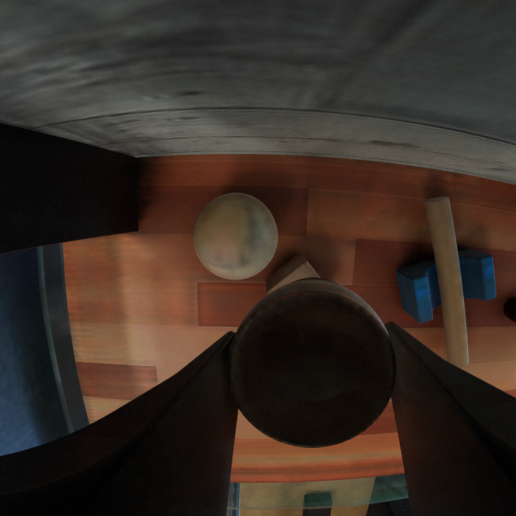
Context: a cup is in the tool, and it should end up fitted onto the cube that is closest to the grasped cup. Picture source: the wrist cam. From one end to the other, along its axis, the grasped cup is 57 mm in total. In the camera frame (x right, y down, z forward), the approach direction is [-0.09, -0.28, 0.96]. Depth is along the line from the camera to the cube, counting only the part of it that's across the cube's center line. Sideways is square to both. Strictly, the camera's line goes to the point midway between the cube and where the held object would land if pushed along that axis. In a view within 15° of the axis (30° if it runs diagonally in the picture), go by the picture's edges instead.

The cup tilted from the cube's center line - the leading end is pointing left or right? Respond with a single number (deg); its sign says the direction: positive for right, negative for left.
6
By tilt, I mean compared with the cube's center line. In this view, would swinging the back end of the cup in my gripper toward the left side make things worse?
Yes
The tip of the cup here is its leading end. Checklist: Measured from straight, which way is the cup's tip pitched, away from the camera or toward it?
The tip is pitched 9° away from the camera.
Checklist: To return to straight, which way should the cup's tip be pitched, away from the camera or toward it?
The tip should be pitched 9° toward the camera.
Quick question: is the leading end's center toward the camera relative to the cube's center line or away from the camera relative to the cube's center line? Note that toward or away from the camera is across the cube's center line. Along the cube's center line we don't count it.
toward
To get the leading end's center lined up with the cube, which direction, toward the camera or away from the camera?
away
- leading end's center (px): [313, 325]
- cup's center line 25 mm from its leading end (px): [312, 342]
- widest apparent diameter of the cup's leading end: 96 px
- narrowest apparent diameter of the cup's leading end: 93 px
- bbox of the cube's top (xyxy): [265, 260, 337, 331]
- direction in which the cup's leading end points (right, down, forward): [0.07, -0.17, 0.98]
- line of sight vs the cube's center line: 17°
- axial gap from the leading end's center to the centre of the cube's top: 49.7 mm
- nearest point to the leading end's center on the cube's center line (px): [316, 328]
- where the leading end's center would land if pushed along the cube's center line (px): [300, 294]
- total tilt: 11°
